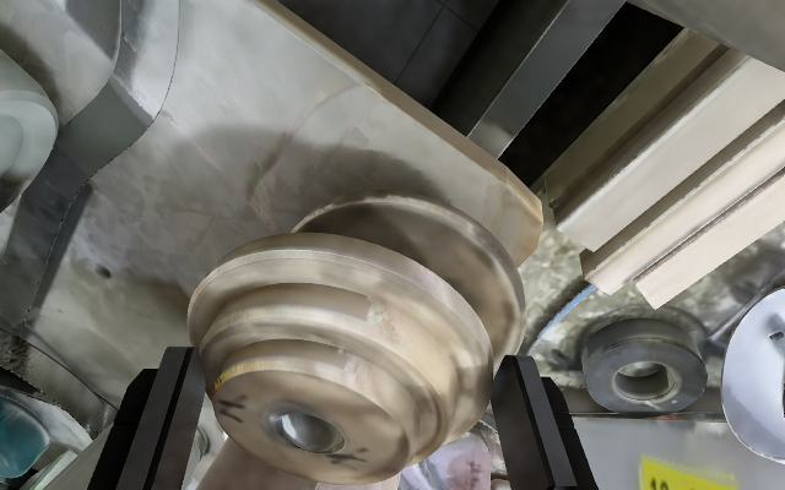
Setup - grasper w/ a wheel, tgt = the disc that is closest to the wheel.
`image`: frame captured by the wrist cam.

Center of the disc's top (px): (391, 315)
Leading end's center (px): (343, 347)
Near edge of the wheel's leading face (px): (380, 241)
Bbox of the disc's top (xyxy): [272, 199, 524, 403]
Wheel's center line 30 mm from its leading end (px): (314, 430)
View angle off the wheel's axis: 53°
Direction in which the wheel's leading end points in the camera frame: [0.19, -0.61, 0.77]
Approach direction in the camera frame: [0.22, -0.52, 0.83]
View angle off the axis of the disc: 42°
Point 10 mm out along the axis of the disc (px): (385, 333)
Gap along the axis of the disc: 22.3 mm
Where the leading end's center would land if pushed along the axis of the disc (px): (362, 305)
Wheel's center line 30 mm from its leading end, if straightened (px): (310, 423)
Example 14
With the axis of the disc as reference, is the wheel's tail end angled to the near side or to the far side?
Far side
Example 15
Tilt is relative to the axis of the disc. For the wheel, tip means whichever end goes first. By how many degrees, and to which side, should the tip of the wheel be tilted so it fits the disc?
3° to the right
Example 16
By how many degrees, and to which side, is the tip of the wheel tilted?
3° to the left
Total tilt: 6°
